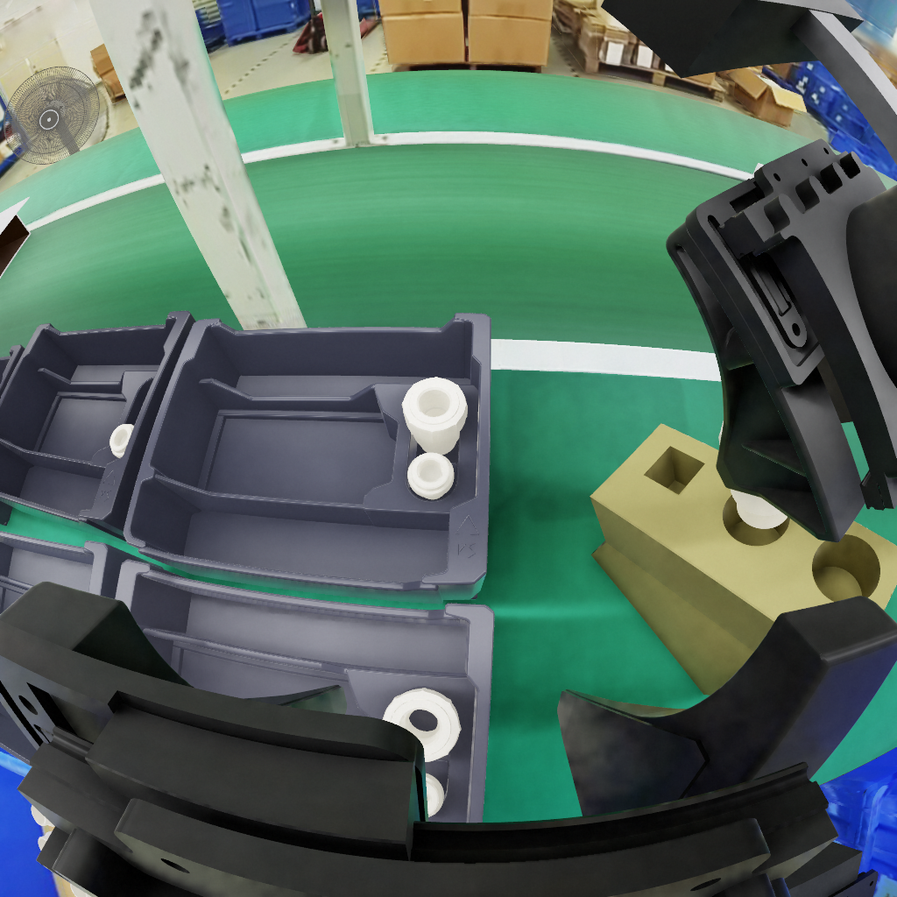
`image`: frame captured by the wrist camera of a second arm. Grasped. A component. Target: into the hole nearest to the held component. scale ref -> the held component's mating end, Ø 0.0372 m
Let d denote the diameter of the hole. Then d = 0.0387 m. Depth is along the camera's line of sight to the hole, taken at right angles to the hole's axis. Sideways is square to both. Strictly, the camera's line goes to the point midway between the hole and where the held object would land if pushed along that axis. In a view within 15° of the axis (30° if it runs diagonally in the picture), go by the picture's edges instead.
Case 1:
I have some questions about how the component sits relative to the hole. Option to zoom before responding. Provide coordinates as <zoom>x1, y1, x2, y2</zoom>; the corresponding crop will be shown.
<zoom>680, 440, 840, 600</zoom>
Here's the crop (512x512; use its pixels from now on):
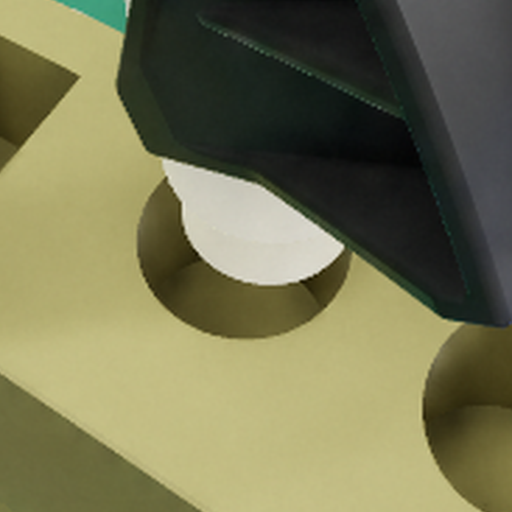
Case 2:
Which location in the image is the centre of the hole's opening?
(245, 239)
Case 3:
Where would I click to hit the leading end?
(268, 209)
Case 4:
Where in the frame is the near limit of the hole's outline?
(230, 338)
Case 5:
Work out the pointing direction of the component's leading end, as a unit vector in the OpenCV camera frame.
[0.45, 0.69, 0.58]
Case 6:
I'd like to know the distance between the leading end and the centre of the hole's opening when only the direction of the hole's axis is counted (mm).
9.1 mm
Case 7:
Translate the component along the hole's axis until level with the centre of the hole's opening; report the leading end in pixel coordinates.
(264, 241)
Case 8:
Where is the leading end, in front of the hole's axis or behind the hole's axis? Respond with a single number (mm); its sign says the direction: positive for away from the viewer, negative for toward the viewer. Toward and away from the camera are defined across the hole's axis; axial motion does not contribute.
-0.1
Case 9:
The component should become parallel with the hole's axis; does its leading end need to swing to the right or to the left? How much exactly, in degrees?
Left, 1.1°
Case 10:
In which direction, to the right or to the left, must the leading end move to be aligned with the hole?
Left
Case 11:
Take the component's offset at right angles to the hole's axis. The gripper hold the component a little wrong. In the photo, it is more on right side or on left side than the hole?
Right side
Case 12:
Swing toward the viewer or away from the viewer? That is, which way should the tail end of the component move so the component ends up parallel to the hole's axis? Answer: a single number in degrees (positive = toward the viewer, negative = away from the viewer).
1.0
